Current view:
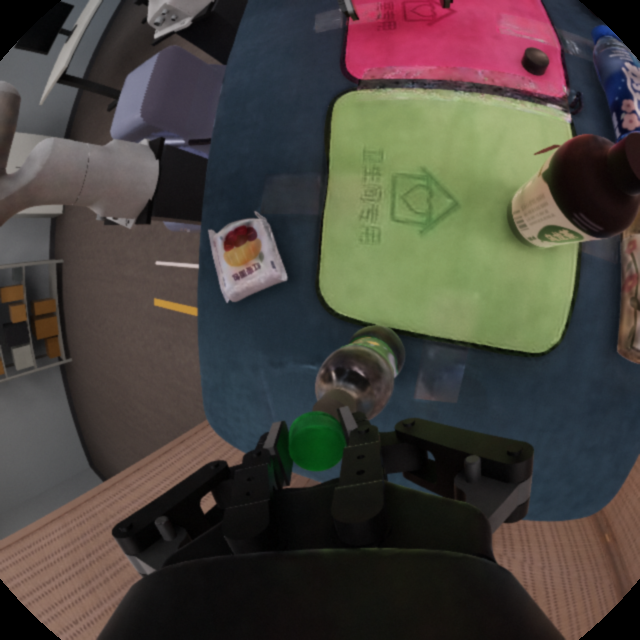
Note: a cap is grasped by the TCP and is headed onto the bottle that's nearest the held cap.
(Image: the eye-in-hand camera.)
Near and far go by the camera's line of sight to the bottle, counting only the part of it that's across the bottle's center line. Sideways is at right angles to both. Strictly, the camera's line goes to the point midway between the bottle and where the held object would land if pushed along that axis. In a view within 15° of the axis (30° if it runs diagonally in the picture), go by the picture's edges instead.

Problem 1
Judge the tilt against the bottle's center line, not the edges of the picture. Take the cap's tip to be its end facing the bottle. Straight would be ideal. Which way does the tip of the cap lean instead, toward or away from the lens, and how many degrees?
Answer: Away from the lens, 17°
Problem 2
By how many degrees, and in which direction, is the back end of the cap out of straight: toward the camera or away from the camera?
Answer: 17°, toward the camera
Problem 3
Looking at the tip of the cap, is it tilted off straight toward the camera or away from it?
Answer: Away
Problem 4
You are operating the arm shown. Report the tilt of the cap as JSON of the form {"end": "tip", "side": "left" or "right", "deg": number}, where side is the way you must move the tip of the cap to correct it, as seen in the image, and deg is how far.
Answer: {"end": "tip", "side": "right", "deg": 20}
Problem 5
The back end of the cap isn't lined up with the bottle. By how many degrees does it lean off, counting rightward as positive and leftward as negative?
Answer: +20°
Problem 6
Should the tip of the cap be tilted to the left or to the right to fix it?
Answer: The tip should be tilted to the right.
